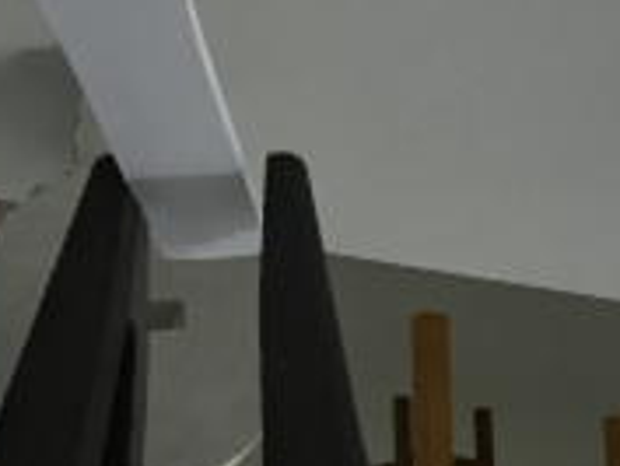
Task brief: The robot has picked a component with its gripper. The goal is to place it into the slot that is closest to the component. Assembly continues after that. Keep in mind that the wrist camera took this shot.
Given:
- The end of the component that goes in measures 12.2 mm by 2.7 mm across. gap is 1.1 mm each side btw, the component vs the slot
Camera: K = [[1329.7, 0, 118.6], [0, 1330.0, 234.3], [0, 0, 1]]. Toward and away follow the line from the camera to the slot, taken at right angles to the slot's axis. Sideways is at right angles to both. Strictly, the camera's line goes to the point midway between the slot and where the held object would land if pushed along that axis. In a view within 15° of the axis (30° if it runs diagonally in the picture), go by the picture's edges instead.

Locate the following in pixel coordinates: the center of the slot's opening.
(137, 316)

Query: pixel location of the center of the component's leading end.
(216, 251)

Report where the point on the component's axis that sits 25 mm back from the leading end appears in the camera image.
(200, 195)

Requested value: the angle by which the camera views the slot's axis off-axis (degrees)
16°

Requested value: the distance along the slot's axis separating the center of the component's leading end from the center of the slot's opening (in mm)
41.4 mm

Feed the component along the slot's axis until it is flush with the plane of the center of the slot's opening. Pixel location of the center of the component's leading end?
(175, 338)

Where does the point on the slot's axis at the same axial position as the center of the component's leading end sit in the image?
(168, 224)

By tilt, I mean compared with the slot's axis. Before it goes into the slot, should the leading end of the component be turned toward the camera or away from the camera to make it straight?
toward

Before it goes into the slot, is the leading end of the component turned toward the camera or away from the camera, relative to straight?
away

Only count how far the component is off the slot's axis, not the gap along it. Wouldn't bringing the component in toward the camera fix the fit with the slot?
No

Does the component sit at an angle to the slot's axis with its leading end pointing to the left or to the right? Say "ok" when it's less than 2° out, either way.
right

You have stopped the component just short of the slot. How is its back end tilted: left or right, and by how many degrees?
Left, 9°

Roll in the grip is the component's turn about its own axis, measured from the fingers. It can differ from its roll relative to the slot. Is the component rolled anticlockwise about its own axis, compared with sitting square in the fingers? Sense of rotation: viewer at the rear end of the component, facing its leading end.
yes
